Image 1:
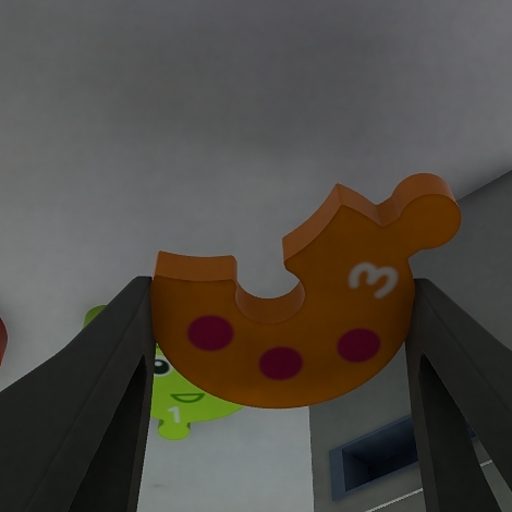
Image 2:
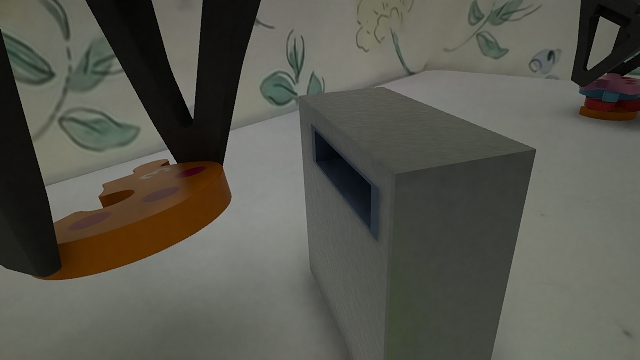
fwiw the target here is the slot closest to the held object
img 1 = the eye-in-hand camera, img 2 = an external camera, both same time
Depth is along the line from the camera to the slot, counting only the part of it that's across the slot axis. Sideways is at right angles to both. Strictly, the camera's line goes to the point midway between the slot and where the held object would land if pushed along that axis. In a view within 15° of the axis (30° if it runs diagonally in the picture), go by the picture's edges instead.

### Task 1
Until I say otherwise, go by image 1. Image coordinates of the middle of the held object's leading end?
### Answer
[350, 377]

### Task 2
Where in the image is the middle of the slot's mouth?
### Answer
[423, 434]

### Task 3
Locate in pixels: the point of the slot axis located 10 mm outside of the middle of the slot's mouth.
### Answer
[400, 416]

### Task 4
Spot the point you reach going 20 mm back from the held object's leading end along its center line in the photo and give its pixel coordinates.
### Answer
[297, 314]

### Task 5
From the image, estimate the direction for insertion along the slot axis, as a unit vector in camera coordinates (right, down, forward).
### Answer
[0.58, 0.56, 0.59]

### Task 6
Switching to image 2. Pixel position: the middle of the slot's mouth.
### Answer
[337, 171]

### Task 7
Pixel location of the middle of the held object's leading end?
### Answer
[227, 183]

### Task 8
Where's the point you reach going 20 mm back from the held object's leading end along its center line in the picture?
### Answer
[150, 204]

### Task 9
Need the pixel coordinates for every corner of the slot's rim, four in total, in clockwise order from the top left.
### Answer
[314, 129], [371, 185], [370, 229], [316, 162]

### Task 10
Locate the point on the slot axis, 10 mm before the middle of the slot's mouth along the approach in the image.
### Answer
[304, 177]

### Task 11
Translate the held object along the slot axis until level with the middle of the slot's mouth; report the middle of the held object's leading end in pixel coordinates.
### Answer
[336, 166]

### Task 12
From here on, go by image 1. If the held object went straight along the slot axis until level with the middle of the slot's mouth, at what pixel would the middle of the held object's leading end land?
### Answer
[427, 438]

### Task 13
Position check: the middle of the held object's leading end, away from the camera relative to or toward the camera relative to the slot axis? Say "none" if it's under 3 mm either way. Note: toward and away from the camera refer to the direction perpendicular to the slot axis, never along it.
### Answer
none

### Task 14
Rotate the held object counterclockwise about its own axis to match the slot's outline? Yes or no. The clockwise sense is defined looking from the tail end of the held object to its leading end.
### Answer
no

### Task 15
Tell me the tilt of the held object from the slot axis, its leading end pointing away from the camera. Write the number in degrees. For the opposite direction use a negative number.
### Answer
-4

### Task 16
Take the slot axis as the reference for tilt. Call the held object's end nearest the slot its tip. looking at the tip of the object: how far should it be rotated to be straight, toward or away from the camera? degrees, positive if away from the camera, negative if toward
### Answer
+4°

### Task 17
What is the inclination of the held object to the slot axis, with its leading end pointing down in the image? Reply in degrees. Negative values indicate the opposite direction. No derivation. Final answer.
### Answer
+9

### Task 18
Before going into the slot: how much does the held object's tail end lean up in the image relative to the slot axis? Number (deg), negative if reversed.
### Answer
+9
